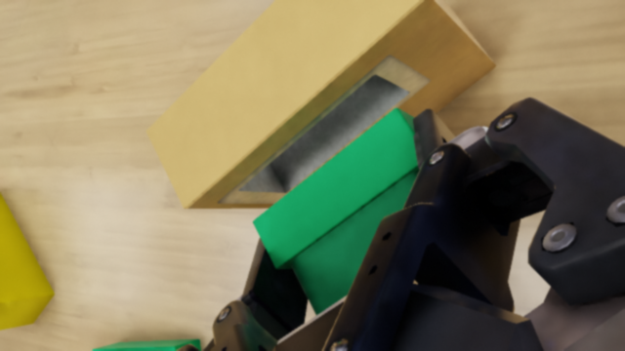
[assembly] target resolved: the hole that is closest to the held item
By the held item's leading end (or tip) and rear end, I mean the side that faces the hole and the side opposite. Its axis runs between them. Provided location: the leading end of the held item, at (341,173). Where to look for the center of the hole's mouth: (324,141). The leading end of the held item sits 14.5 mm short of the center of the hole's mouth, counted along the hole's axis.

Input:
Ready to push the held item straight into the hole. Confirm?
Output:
No. Swing the held item's rear end 3° away from the viewer, pivoting on its leading end. Shift the held item 0.9 mm to the right and 2.5 mm away from the viewer. Then slide it straight in.

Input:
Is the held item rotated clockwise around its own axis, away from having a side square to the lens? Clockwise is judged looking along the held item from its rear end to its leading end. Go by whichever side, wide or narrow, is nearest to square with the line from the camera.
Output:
No
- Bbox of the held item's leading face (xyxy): [251, 106, 430, 225]
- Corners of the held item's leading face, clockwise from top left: (251,222), (396,106), (430,126), (299,225)
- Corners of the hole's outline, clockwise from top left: (237,191), (374,73), (410,92), (286,193)
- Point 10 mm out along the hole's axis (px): (338,163)
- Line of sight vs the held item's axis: 69°
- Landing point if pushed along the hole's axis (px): (321,140)
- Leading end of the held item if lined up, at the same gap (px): (345,174)
